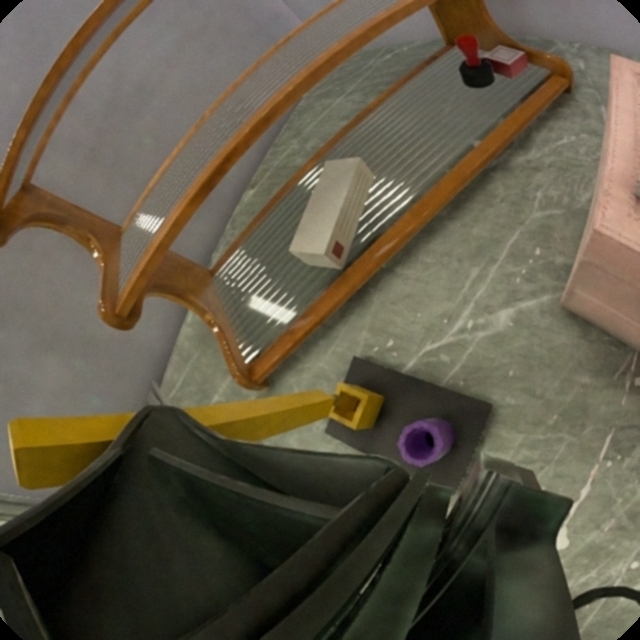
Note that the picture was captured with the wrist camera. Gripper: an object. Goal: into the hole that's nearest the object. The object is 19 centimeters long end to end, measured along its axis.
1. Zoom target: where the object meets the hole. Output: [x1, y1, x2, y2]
[300, 360, 400, 460]
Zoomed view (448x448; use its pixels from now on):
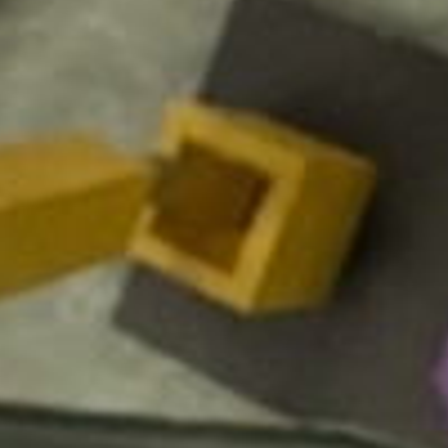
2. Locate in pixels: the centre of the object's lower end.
(167,175)
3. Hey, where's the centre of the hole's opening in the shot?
(209,204)
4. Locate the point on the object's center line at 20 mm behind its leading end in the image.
(108,191)
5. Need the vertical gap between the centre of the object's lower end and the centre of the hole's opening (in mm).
2.7
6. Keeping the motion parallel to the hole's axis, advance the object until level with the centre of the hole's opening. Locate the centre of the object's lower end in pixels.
(175,176)
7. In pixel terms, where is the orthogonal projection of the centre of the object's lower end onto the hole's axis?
(200,204)
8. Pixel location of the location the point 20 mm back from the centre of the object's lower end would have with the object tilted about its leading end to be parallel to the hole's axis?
(97,169)
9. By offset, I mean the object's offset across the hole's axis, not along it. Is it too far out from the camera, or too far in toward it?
Too far out from the camera, 6.4 mm.
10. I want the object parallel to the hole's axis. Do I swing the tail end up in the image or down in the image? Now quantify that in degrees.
9° up
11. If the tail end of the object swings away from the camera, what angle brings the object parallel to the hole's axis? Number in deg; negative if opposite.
6
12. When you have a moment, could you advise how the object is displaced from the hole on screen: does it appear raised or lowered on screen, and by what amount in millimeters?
Raised, 4.1 mm
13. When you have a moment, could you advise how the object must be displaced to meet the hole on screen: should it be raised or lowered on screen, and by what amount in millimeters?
Lowered, 4.1 mm
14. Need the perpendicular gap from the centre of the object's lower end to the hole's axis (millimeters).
7.6
